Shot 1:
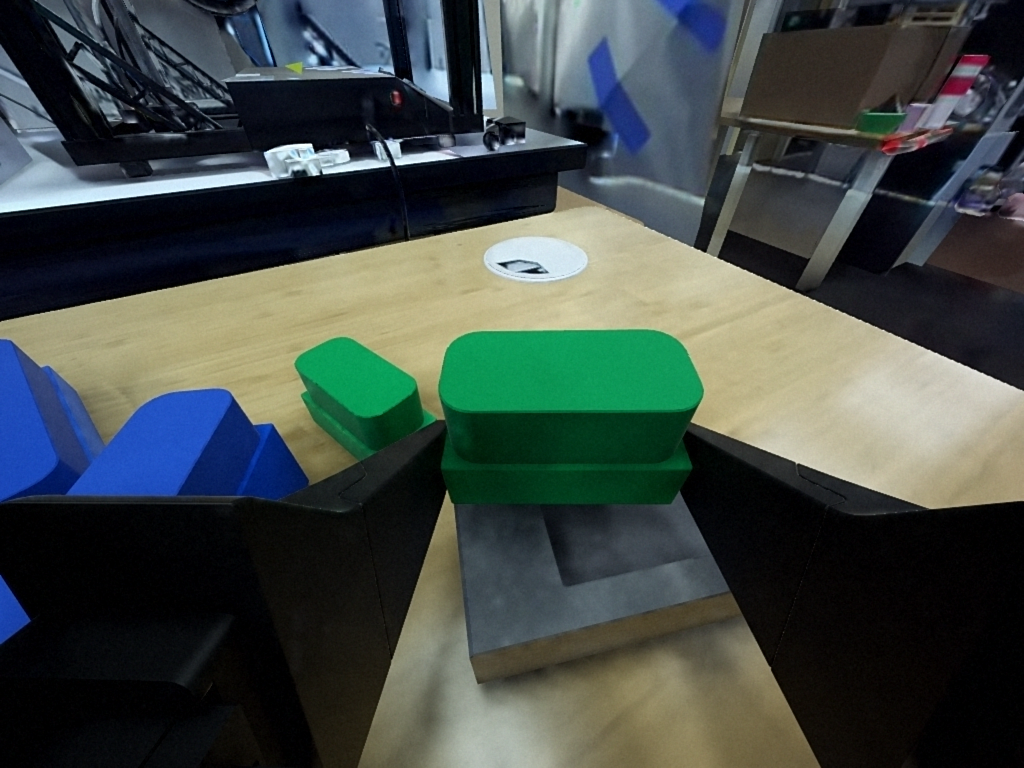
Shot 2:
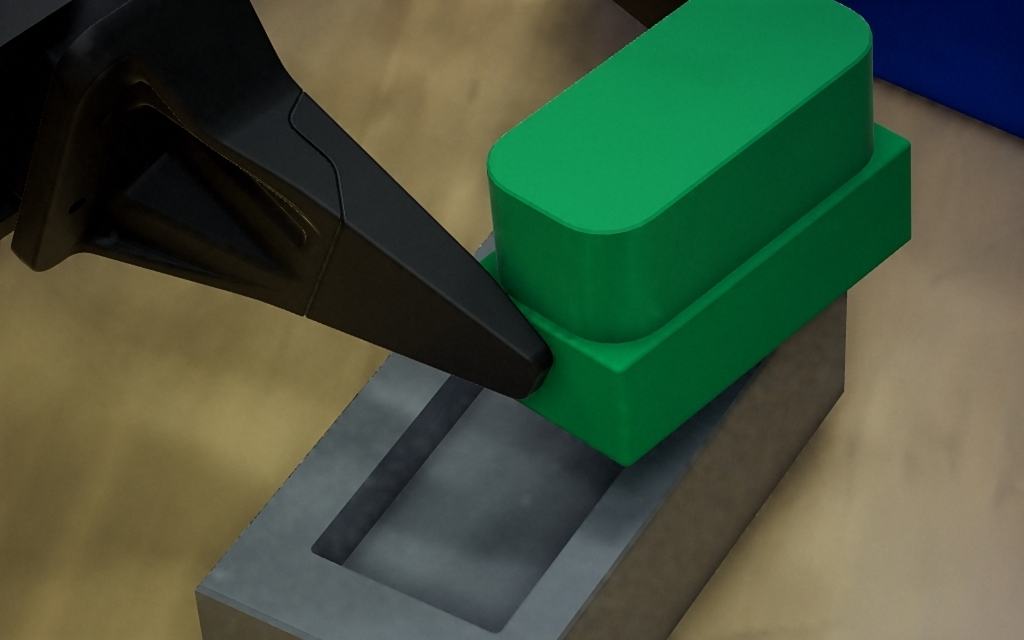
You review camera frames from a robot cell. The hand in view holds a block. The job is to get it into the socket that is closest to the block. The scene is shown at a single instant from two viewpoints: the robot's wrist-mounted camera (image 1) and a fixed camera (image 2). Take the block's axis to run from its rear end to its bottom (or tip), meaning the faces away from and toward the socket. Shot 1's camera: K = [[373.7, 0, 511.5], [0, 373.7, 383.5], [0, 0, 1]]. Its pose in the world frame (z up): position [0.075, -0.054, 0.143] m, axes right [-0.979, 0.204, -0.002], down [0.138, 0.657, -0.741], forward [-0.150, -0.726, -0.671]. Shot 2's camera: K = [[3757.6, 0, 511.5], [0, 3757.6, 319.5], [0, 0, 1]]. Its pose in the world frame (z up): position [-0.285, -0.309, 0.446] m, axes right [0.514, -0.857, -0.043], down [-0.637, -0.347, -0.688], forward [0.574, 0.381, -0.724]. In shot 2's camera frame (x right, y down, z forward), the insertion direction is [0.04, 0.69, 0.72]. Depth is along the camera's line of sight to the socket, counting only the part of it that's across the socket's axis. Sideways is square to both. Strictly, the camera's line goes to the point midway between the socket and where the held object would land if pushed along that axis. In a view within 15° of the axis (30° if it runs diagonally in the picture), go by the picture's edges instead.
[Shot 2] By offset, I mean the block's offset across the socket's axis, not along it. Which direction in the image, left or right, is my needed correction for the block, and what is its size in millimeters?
Left, 26.9 mm
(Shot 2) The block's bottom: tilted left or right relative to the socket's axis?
right
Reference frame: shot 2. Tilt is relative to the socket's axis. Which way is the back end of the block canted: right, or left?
It's canted left.
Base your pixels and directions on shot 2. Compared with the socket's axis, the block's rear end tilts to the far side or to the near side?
far side
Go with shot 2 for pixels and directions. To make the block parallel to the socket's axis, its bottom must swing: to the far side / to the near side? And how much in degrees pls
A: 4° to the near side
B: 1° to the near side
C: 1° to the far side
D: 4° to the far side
D
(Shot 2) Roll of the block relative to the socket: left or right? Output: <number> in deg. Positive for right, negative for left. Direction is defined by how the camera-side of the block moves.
-13
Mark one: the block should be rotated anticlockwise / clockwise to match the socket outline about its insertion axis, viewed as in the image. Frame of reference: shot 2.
anticlockwise
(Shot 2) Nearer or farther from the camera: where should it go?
nearer
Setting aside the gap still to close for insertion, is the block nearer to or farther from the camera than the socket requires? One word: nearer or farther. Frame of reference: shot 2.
farther
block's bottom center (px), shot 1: (556, 457)
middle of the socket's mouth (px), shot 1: (643, 512)
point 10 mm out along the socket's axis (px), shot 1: (651, 496)
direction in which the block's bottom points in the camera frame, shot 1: [0.03, 0.69, 0.72]
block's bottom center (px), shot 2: (694, 303)
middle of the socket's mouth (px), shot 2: (516, 445)
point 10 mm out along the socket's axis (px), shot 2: (513, 400)
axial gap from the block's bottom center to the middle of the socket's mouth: 15.1 mm
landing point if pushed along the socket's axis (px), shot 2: (695, 373)
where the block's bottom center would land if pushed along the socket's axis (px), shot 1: (553, 484)
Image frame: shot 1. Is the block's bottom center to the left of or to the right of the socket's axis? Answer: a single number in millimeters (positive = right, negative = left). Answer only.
-29.9
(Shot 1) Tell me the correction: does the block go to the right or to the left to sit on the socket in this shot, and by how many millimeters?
To the right, 29.9 millimeters
